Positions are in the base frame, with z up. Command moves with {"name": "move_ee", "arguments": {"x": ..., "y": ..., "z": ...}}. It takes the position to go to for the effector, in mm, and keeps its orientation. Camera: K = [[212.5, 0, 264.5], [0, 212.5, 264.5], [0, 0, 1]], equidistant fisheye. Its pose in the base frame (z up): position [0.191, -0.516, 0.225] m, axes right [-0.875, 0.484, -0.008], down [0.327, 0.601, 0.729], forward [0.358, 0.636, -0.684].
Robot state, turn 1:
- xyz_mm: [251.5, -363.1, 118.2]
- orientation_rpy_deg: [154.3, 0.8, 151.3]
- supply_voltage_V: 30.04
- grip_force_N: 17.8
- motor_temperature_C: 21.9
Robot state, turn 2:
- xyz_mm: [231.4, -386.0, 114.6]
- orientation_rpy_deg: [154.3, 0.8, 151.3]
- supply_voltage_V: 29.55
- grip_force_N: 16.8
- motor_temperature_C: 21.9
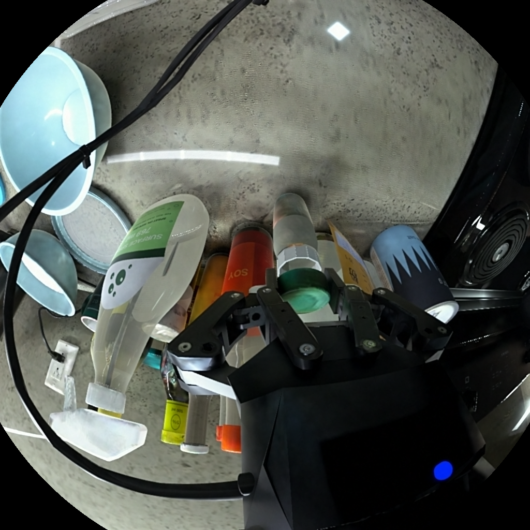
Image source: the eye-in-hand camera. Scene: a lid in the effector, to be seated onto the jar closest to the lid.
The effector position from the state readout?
[231.4, -386.0, 114.6]
